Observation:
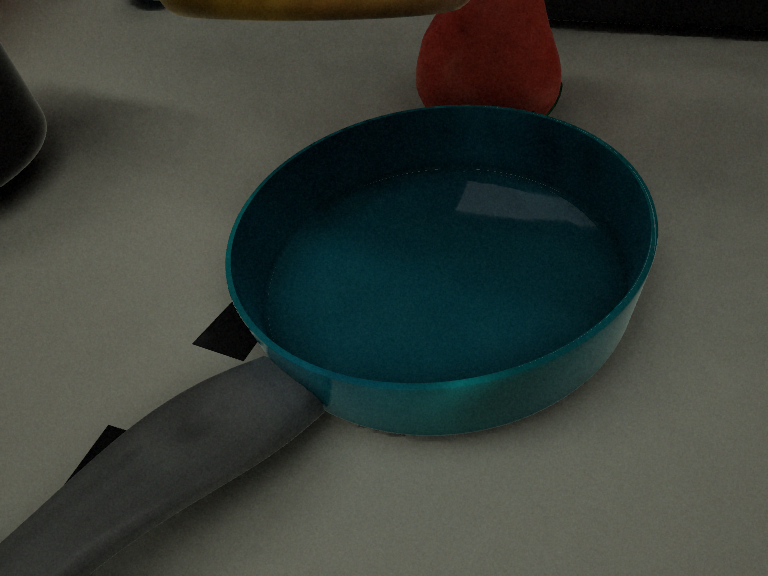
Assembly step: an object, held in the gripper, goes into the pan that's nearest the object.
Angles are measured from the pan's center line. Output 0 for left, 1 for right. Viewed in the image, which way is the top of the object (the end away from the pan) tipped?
1
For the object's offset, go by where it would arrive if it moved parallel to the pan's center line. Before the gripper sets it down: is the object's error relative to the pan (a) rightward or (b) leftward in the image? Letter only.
b
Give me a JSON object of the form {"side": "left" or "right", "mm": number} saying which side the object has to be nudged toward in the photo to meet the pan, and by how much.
{"side": "right", "mm": 16.6}
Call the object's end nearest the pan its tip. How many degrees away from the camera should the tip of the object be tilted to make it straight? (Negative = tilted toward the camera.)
16°
